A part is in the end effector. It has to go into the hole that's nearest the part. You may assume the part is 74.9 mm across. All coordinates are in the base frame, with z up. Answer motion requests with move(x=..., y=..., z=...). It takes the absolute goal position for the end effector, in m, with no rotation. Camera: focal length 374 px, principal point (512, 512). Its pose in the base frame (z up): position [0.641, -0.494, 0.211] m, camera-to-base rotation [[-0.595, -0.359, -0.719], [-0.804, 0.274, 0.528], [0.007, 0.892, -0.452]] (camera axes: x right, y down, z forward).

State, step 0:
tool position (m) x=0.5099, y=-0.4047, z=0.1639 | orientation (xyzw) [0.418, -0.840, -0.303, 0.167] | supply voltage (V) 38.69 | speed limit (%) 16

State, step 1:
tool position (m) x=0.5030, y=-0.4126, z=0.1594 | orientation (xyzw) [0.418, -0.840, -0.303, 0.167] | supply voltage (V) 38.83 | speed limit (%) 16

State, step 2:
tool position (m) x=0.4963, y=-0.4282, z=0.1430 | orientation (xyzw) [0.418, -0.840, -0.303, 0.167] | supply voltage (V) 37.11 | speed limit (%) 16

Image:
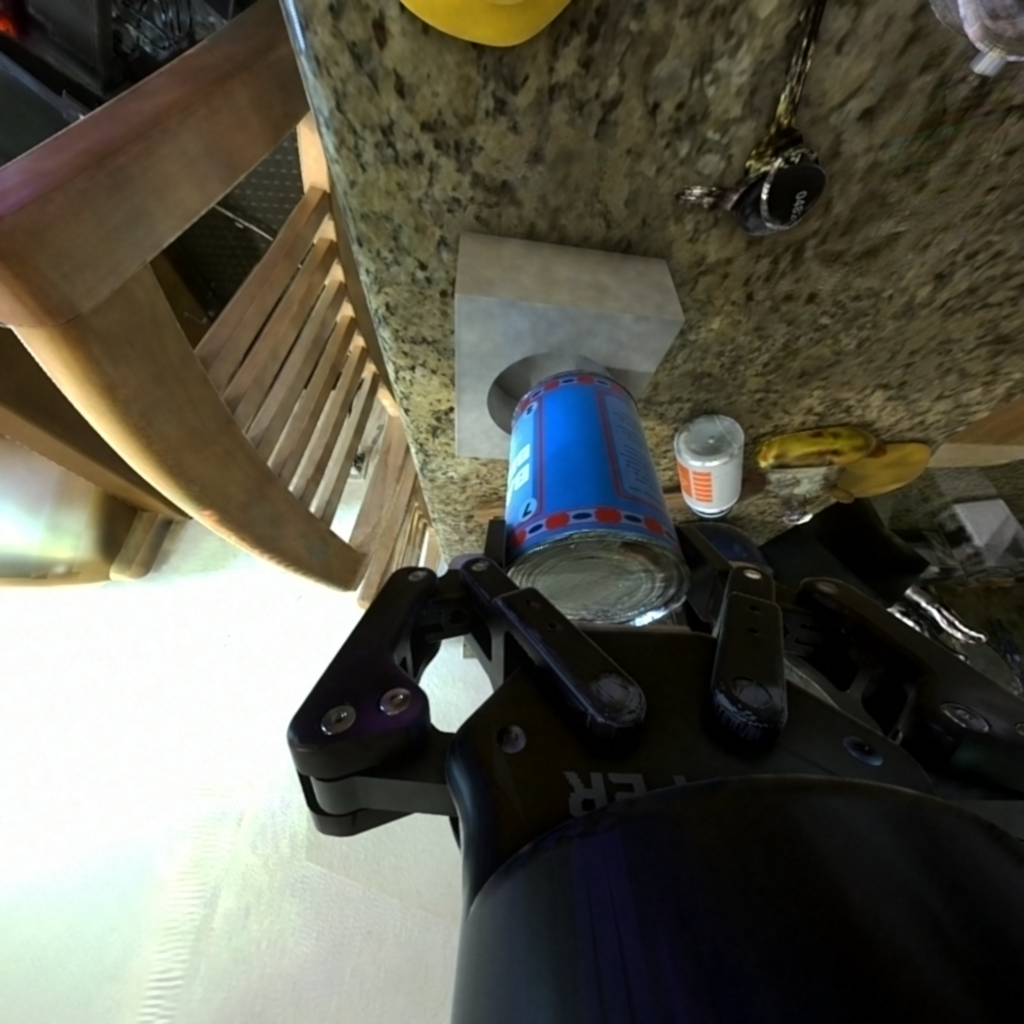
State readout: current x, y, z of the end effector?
x=0.4963, y=-0.4282, z=0.1430
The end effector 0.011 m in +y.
move(x=0.4963, y=-0.4172, z=0.1430)
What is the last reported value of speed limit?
16%
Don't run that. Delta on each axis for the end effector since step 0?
x=-0.0136, y=-0.0235, z=-0.0209
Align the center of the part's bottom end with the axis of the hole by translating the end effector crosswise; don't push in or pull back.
move(x=0.5082, y=-0.4199, z=0.1430)
